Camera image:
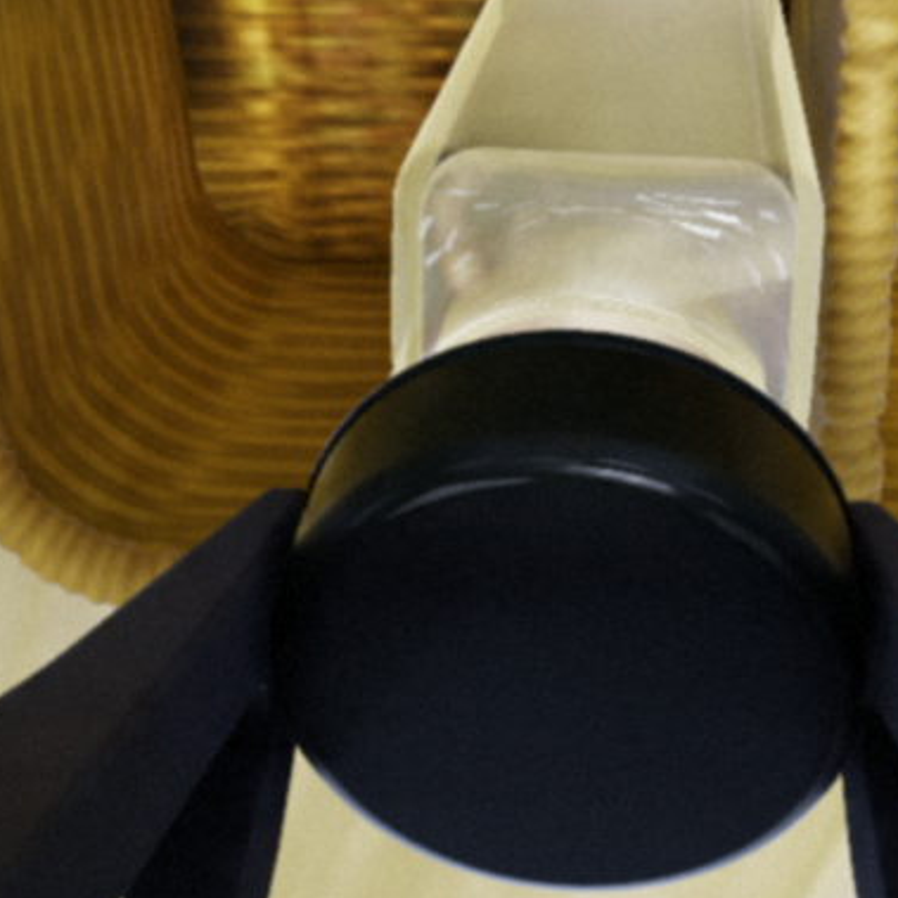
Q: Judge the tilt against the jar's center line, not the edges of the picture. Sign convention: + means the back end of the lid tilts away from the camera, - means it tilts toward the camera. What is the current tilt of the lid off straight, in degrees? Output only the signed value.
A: +4
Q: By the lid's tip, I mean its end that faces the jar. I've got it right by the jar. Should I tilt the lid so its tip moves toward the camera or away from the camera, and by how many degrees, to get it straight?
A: Tip away from the camera, 4°
